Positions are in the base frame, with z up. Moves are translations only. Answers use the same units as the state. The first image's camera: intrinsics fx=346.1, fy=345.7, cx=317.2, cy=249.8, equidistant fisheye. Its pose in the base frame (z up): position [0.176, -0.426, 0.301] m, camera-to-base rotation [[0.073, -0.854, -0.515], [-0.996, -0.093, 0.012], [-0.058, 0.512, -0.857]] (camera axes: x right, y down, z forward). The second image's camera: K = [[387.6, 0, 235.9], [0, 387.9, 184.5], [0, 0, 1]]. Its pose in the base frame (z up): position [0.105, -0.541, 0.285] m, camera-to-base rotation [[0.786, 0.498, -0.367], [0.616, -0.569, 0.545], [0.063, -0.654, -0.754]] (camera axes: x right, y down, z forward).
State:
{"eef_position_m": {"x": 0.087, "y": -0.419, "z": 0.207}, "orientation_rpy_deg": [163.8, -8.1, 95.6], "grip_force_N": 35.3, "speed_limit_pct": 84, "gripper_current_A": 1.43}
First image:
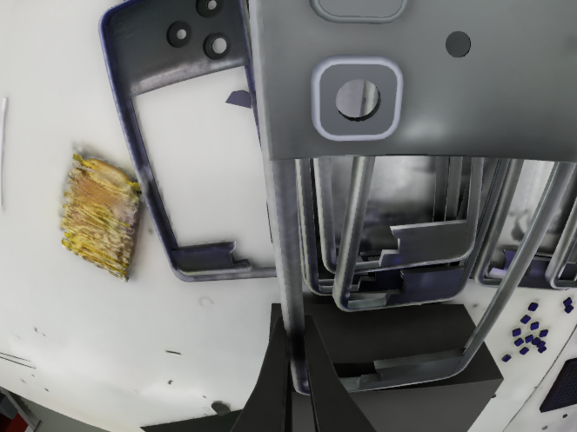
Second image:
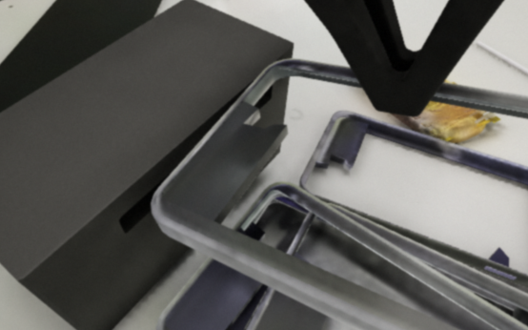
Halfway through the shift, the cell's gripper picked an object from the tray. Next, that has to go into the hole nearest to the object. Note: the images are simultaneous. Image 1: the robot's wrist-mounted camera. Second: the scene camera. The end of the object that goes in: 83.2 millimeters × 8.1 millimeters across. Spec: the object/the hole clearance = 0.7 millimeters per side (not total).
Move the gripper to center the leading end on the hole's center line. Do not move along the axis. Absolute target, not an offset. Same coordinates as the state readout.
{"x": 0.087, "y": -0.419, "z": 0.194}
